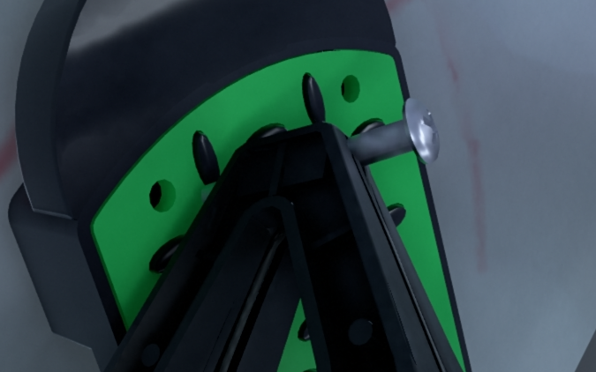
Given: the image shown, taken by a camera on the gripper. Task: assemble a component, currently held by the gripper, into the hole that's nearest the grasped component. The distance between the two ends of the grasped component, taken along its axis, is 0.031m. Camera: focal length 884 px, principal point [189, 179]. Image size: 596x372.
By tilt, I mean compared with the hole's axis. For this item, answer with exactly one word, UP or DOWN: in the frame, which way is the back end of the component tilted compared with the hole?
UP
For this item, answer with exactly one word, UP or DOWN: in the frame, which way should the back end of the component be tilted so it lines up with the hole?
DOWN
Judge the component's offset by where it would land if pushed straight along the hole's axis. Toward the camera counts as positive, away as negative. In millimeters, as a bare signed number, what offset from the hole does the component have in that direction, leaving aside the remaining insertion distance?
-5.7
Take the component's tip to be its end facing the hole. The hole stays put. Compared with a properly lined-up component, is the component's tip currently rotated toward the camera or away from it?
The tip is rotated 17° toward the camera.
